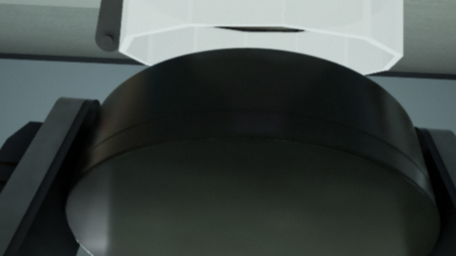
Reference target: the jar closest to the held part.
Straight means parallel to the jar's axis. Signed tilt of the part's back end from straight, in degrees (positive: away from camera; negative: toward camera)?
-36°
